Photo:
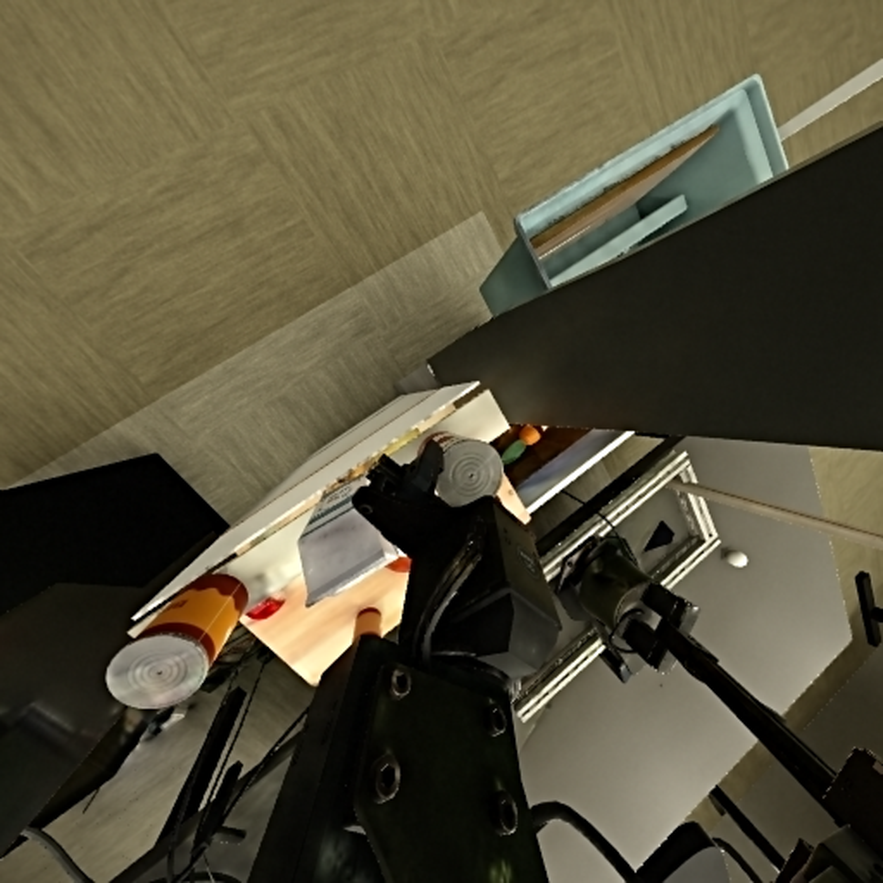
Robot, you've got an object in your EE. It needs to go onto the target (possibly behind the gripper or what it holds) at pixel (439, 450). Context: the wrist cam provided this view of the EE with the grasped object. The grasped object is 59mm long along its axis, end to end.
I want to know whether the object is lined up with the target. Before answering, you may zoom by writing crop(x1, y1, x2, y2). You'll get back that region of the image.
crop(290, 310, 590, 610)
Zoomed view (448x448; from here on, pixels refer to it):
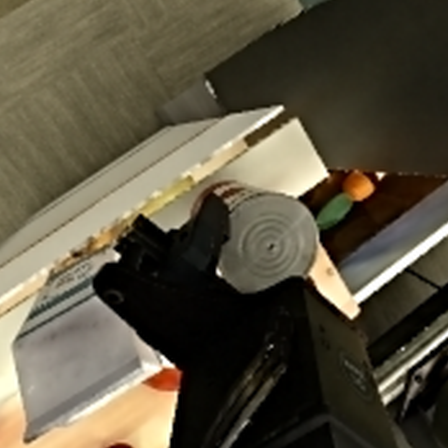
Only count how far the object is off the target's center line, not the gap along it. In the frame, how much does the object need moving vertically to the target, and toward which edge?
3.3 mm, toward the top edge
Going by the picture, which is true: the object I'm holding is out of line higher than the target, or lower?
lower
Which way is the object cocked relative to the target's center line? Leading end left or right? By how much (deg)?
Left, 1°
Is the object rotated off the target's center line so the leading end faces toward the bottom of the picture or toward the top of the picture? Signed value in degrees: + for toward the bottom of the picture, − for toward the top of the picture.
1
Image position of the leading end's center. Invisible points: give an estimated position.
[228, 219]
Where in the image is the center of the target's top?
[223, 209]
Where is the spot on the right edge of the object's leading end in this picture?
[265, 217]
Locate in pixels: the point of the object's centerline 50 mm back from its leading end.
[260, 241]
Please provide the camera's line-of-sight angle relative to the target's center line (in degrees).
17°
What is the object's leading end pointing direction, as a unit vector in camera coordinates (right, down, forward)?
[-0.26, -0.12, 0.96]
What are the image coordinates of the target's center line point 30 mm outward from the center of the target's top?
[238, 220]
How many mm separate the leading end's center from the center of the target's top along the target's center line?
Unclear from this far: about 9 to 33 mm. A closer look would help.
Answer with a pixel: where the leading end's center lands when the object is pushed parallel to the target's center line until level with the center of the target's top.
[222, 215]
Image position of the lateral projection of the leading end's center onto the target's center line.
[228, 213]
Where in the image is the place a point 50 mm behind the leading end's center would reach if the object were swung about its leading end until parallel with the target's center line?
[259, 243]
